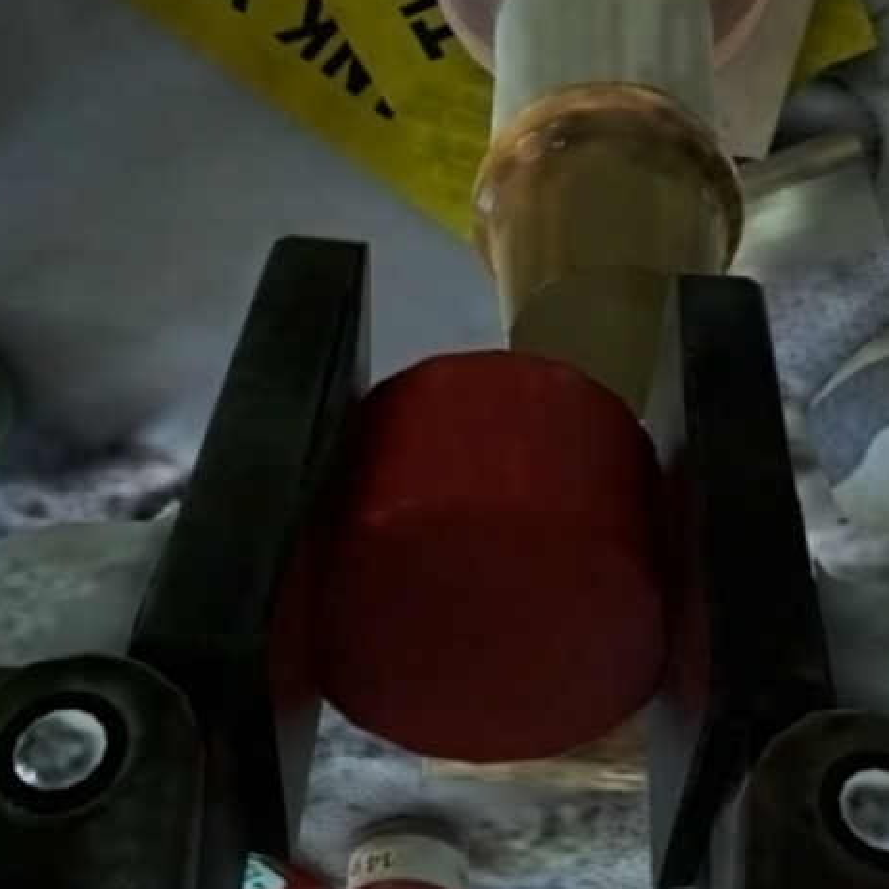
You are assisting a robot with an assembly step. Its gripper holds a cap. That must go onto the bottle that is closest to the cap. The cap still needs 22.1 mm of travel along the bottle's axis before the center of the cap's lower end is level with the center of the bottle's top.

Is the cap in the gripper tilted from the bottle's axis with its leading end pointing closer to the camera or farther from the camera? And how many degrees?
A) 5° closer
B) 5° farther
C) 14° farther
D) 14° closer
B

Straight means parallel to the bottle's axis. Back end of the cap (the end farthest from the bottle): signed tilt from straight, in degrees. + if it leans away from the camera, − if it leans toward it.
-5°

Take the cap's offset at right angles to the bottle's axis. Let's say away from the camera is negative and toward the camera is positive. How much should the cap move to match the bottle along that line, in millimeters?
-6.2 mm

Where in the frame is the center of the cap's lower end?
(495, 484)

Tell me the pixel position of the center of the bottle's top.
(611, 349)

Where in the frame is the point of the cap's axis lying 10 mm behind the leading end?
(487, 589)

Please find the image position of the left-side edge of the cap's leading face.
(326, 482)

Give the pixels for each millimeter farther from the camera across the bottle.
8.8

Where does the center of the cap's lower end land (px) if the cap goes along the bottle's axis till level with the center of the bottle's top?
(507, 291)

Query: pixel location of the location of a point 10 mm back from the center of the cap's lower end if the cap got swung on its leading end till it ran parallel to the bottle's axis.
(487, 597)
